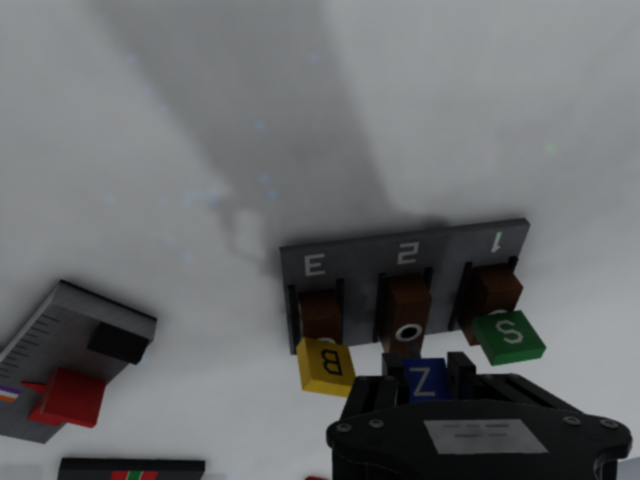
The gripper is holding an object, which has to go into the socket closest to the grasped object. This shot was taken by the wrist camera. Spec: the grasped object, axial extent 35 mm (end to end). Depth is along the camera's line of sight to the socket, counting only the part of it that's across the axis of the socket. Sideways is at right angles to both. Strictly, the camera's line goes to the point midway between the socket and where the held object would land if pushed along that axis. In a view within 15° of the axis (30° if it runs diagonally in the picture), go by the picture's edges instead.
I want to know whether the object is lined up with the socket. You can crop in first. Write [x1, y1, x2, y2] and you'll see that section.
[360, 320, 460, 420]
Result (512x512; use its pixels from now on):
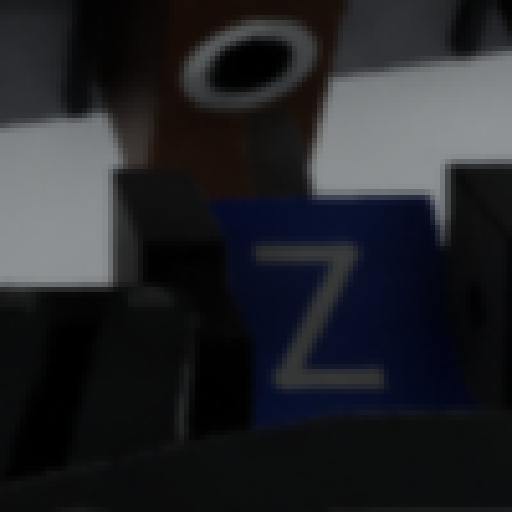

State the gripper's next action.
Tilt the object's back end 10° to the right, pivoting on its leading end. Shift the object 2 mm toward the viewer. Then guide it straight in.
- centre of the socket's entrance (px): (249, 65)
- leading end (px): (268, 117)
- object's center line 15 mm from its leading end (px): (294, 257)
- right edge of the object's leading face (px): (294, 112)
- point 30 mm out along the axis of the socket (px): (356, 330)
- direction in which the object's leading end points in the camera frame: [-0.01, -0.71, 0.71]
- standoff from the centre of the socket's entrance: 5 mm
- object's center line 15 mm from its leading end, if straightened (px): (320, 247)
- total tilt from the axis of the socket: 10°
